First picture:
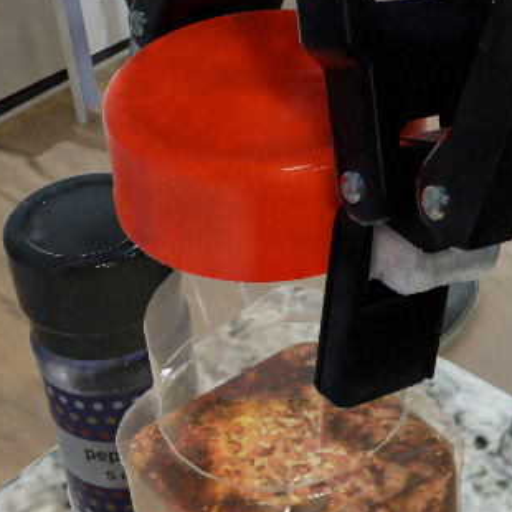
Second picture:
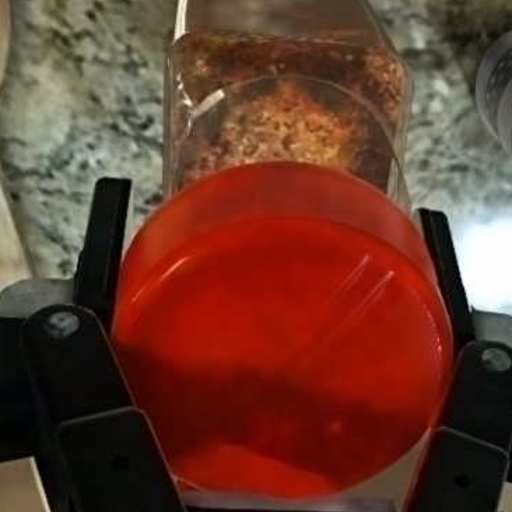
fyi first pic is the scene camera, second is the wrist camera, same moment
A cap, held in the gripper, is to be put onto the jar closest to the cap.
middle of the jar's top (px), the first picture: x=273, y=309
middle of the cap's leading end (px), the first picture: x=274, y=185
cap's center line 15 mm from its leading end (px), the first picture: x=267, y=114
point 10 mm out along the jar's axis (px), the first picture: x=269, y=269
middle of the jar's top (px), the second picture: x=293, y=229
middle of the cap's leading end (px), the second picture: x=279, y=307
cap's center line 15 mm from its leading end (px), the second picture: x=283, y=354
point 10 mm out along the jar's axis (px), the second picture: x=295, y=250
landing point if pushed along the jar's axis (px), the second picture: x=273, y=231
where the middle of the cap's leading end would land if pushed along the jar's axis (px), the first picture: x=289, y=317

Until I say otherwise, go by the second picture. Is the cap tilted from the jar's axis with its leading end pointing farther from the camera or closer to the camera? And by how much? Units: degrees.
1° closer

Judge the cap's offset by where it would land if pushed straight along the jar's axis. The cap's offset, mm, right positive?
-4 mm

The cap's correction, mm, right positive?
4 mm

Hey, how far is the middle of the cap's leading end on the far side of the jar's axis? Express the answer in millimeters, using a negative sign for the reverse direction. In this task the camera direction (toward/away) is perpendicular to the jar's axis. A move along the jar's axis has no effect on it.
0
